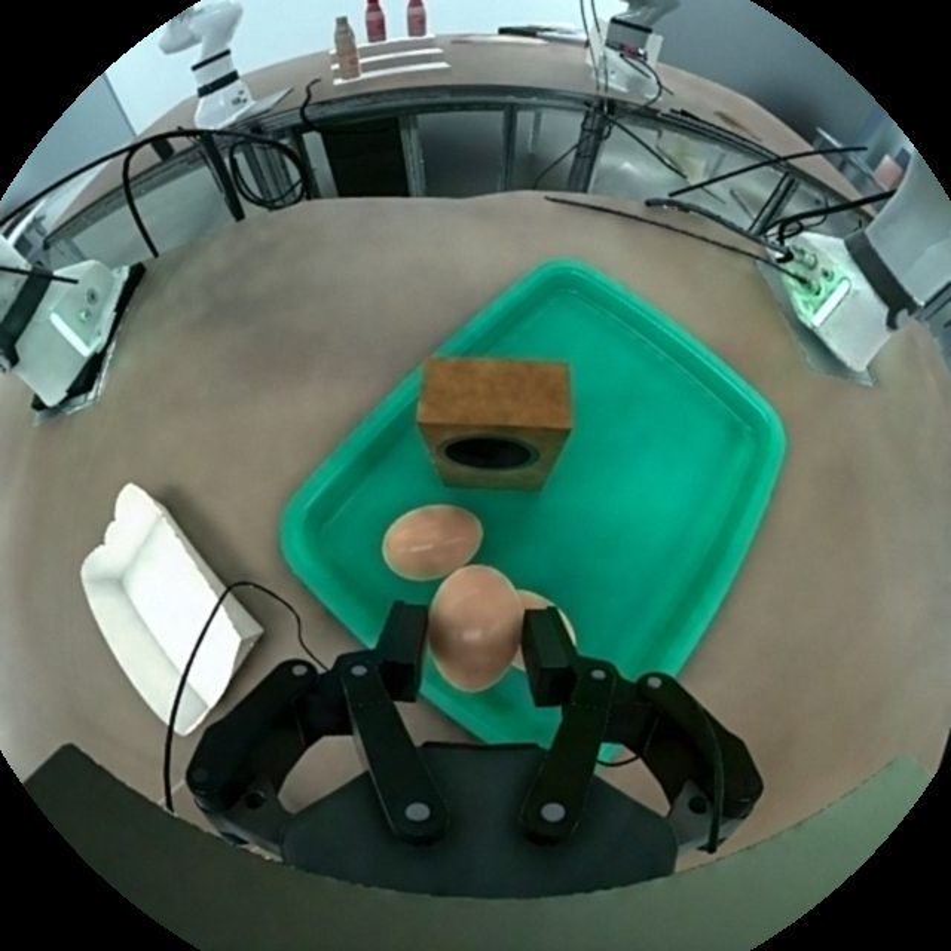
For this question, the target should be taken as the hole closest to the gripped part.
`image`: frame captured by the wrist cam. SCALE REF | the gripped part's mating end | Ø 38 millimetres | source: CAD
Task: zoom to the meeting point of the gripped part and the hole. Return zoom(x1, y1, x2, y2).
zoom(210, 330, 620, 740)
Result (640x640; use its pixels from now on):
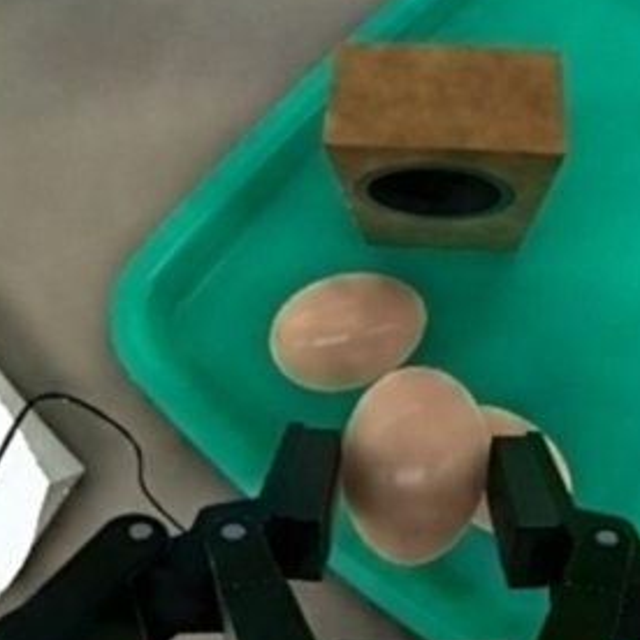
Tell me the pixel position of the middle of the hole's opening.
(434, 195)
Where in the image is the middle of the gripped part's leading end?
(422, 366)
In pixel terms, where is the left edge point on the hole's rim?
(367, 192)
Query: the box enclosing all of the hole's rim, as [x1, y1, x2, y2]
[367, 169, 501, 216]
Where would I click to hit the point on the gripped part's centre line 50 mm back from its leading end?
(409, 531)
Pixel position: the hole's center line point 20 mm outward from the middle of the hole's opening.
(431, 257)
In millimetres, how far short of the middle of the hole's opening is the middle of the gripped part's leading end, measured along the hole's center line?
53 mm
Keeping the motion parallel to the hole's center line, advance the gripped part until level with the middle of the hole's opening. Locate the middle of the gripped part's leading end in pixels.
(432, 192)
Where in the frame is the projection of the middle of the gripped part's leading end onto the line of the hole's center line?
(425, 367)
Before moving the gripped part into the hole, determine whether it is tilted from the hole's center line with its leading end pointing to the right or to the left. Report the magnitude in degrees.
right, 1.3 degrees
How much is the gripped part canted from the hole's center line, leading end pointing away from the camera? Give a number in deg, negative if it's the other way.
-6.4
